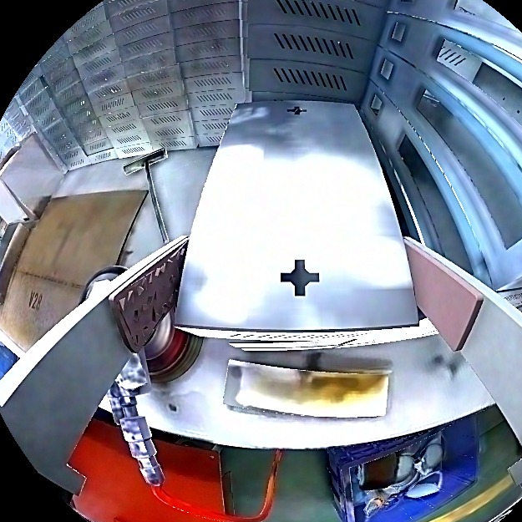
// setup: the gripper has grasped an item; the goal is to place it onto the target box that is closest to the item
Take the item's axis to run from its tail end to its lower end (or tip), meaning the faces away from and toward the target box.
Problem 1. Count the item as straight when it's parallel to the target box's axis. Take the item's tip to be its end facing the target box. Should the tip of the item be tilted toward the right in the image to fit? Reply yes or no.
no
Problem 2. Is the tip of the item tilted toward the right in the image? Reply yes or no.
yes
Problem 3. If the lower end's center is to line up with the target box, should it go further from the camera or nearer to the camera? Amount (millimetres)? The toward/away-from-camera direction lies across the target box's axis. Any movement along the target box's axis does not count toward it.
Further, 4.6 mm
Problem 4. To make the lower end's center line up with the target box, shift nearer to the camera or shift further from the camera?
Further
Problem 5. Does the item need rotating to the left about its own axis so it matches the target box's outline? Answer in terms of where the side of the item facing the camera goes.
No
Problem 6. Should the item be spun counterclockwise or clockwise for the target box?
Counterclockwise
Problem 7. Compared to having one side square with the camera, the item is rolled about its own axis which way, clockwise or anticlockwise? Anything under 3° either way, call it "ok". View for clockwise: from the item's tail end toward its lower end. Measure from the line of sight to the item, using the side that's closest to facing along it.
ok
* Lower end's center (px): x=295, y=198
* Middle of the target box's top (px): x=289, y=238
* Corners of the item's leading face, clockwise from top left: x=241, y=131, x=349, y=131, x=391, y=336, x=200, y=336
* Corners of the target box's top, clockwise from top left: x=239, y=171, x=329, y=173, x=360, y=337, x=228, y=343
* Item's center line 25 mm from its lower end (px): x=296, y=167
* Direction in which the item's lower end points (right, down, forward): [0.00, 0.41, 0.91]
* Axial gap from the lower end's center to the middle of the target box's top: 52.9 mm
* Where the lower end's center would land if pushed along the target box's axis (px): x=289, y=243
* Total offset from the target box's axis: 4.6 mm
